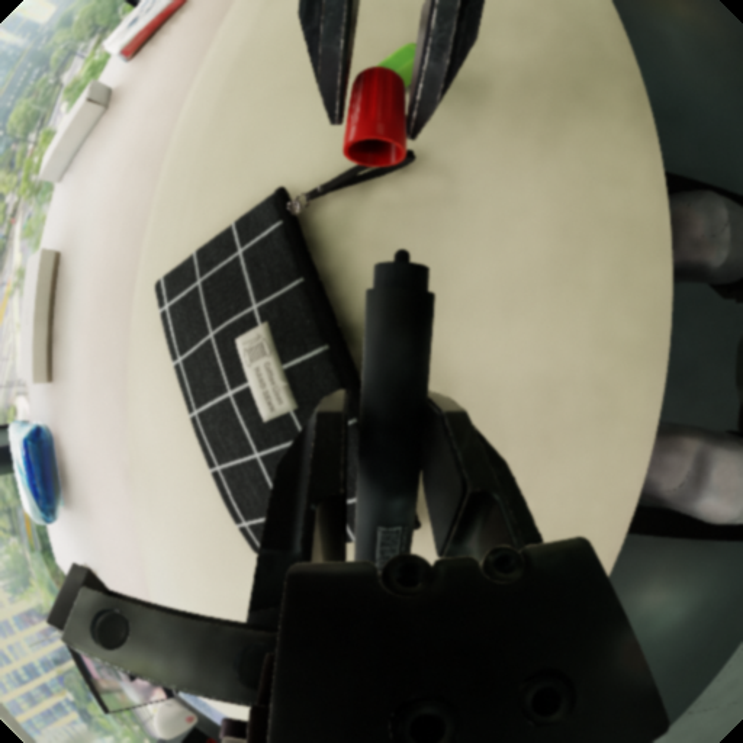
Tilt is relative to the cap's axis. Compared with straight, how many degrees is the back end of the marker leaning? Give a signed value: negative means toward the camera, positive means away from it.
+2°
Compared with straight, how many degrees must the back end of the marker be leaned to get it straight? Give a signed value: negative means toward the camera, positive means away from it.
-2°
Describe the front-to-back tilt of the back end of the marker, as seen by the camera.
Leaning away from the camera
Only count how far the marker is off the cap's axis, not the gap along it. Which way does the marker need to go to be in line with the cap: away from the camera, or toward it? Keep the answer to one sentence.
It needs to go away from the camera.
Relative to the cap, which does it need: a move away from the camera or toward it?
away
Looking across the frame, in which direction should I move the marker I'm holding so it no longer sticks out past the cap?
To the left.
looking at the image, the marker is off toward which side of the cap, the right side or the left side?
the right side
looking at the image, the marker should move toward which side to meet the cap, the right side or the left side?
the left side
